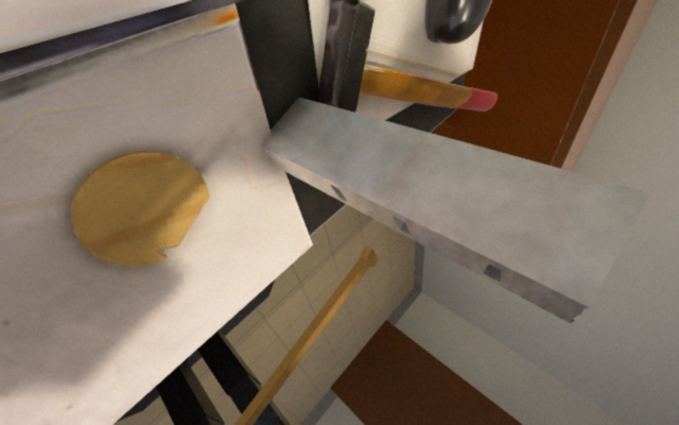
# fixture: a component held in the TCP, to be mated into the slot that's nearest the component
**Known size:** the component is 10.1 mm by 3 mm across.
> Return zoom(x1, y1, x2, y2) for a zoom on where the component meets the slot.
zoom(290, 160, 450, 320)
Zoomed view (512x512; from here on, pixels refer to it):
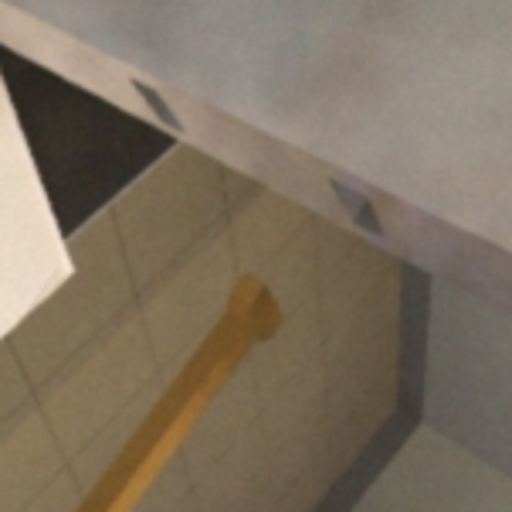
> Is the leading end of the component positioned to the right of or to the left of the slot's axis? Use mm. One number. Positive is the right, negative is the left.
-3.2
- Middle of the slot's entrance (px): x=359, y=210
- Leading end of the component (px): x=266, y=295
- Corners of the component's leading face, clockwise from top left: x=245, y=271, x=265, y=283, x=285, y=317, x=267, y=306
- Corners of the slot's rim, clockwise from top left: x=326, y=175, x=366, y=196, x=389, y=242, x=351, y=222
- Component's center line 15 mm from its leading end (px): x=191, y=396
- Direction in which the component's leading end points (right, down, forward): [0.61, -0.75, 0.24]
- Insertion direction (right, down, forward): [0.60, -0.78, 0.18]
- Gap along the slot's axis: 15.4 mm
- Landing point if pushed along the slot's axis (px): x=338, y=194
